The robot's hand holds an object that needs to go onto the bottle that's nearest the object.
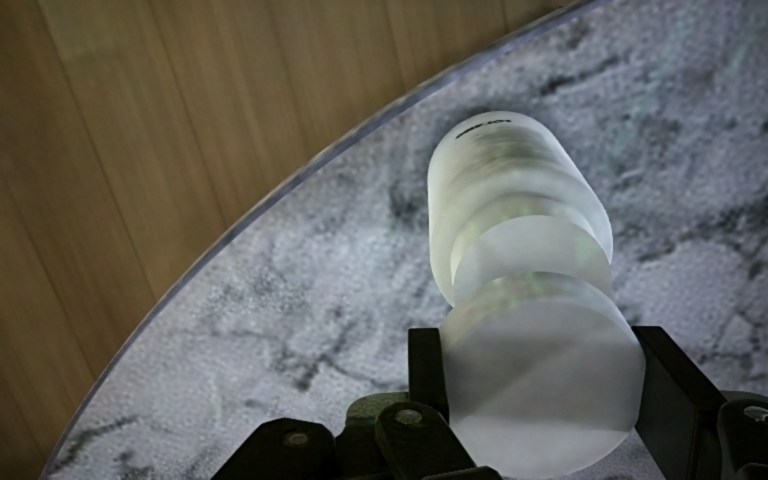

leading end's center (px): (529, 362)
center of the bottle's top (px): (531, 288)
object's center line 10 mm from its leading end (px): (538, 386)
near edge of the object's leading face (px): (503, 275)
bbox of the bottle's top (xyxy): [452, 215, 612, 356]
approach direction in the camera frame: [0.05, -0.38, 0.92]
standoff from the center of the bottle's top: 23.2 mm
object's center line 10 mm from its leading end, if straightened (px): (536, 387)
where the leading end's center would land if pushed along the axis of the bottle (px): (517, 314)
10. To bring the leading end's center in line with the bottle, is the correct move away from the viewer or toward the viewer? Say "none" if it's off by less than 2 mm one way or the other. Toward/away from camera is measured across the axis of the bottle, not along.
toward
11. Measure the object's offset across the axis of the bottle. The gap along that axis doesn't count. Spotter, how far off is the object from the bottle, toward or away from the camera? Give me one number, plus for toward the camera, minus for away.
-6.2 mm
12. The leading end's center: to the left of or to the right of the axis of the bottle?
left
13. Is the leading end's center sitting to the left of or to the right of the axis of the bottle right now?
left
